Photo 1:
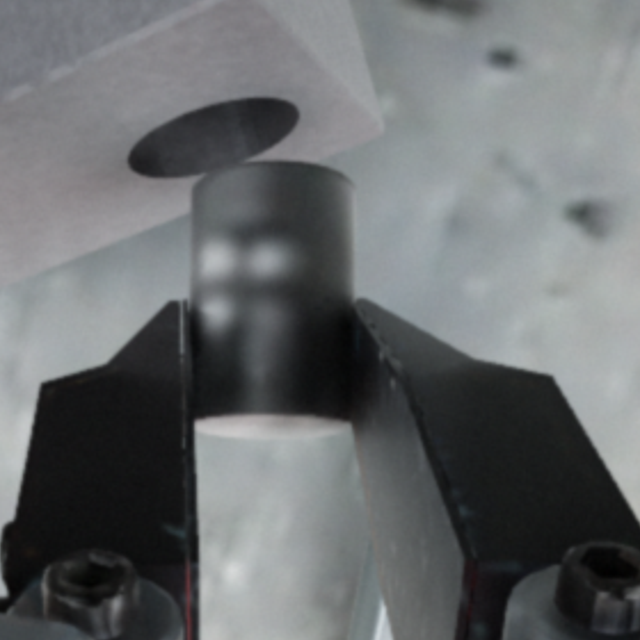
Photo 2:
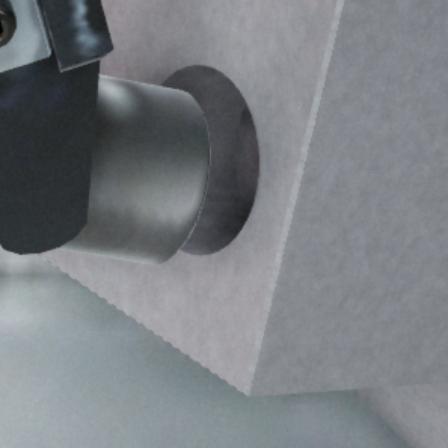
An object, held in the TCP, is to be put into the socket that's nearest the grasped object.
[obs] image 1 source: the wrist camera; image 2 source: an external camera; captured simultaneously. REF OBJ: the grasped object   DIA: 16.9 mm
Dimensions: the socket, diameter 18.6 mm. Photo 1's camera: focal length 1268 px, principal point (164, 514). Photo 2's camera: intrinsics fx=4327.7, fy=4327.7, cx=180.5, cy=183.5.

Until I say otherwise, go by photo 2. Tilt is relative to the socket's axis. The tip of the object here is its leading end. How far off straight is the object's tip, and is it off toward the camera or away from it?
12°, toward the camera
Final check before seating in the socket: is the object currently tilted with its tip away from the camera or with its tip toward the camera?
It is tilted with its tip 12° toward the camera.
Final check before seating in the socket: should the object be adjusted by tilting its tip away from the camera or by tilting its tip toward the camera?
It should be adjusted by tilting its tip 12° away from the camera.
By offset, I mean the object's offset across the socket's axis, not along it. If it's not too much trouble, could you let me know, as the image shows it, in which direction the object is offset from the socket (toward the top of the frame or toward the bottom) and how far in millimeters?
Toward the bottom of the frame, 2 mm
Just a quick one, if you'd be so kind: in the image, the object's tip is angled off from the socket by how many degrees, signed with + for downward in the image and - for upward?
+10°
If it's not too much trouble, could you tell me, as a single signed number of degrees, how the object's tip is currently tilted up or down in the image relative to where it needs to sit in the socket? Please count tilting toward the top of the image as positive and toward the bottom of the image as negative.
-10°
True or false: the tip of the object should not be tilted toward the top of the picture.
False
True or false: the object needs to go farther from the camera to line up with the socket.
True
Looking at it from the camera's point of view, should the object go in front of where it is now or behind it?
behind
